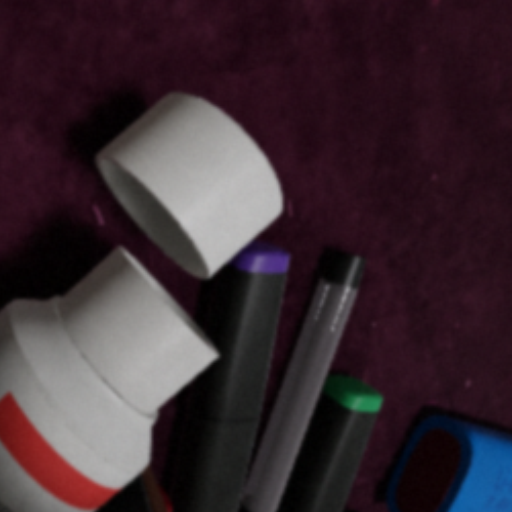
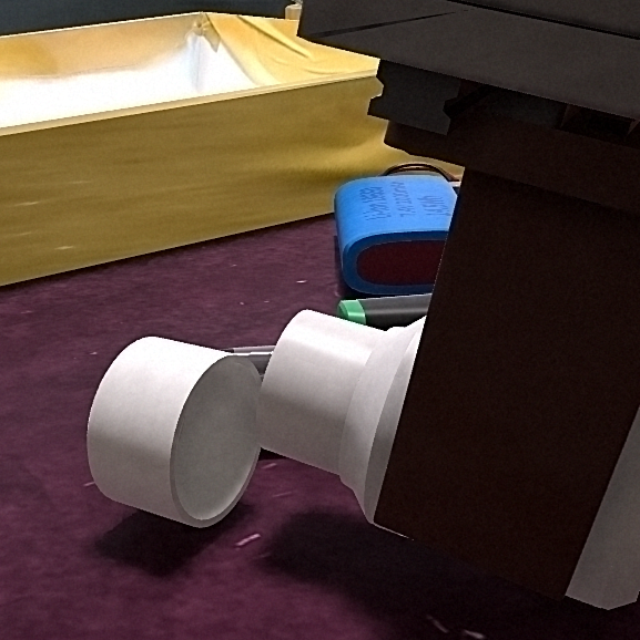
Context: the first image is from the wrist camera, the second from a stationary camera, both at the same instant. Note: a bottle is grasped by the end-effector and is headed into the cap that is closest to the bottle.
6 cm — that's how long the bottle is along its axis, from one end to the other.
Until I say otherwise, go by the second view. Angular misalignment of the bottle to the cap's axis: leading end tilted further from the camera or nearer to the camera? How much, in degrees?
9° nearer
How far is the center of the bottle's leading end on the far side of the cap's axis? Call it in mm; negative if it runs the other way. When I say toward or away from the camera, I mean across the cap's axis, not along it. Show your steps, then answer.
The second view: leading end at [288, 380], cap at [220, 441]
The first view: leading end at [168, 298], cap at [149, 217]
Let g be the gap along the axis, d the offset away from the second view's camera, and s the offset downward in the second view
s ≈ -12.9 mm
In the second view it looks 8.4 mm out along the axis: 0.87 g + 0.49 d + 0.02 s = 8.4
In the first view it looks 12.7 mm across the axis (down is positive): 0.56 d - 0.83 s = 12.7
Solving: g = 7.9 mm, d = 3.6 mm
=> 3.6
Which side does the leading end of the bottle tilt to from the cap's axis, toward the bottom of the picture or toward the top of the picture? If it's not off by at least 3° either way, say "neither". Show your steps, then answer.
Leading end at [288, 380]
50 mm back along its center line: [598, 477]
If it were straight, that would be at [598, 449]
The difference has a component of 25.8 px toward the bottom of the picture
At about 6.84 px/mm, that's 25.8 / 6.84 = 3.8 mm
Its rear end leans asin(3.8 / 50) = 4° that way, so its leading end points toward the top of the picture
=> up
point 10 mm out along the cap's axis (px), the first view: [108, 252]
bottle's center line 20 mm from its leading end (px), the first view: [83, 372]
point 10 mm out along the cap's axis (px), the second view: [271, 455]
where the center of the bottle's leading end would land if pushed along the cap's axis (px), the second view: [247, 371]
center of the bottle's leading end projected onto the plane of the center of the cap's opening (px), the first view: [201, 268]
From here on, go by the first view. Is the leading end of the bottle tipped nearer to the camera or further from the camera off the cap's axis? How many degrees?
10° nearer
